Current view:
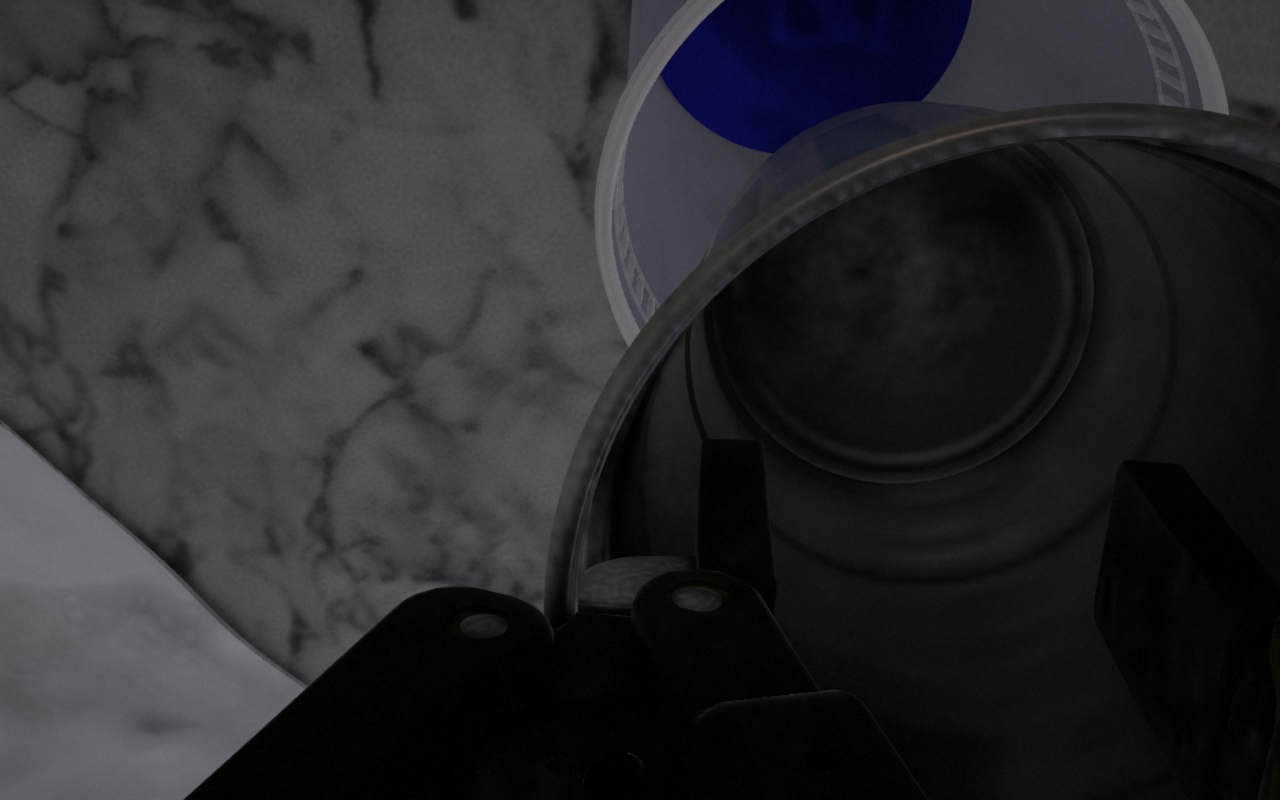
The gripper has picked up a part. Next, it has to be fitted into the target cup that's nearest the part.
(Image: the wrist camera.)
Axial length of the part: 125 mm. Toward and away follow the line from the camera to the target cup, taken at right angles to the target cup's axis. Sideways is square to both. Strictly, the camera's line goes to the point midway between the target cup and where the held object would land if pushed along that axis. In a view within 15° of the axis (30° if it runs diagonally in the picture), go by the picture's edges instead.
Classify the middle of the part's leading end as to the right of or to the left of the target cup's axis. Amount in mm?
Left, 8.0 mm
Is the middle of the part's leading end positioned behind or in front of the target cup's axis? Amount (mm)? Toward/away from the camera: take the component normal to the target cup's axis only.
Behind, 0.6 mm
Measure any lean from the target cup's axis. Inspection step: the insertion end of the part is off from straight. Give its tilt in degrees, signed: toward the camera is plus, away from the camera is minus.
-15°
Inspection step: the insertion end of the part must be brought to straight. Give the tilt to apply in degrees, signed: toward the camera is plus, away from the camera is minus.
15°
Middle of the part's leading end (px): (900, 299)
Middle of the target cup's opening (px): (915, 222)
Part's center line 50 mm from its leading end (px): (946, 393)
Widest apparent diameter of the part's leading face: 384 px
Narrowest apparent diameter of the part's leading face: 365 px
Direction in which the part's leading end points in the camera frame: [0.04, -0.33, 0.94]
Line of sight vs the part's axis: 17 degrees
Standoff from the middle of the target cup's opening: 20.5 mm
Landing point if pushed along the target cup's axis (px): (876, 244)
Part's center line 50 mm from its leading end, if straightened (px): (974, 470)
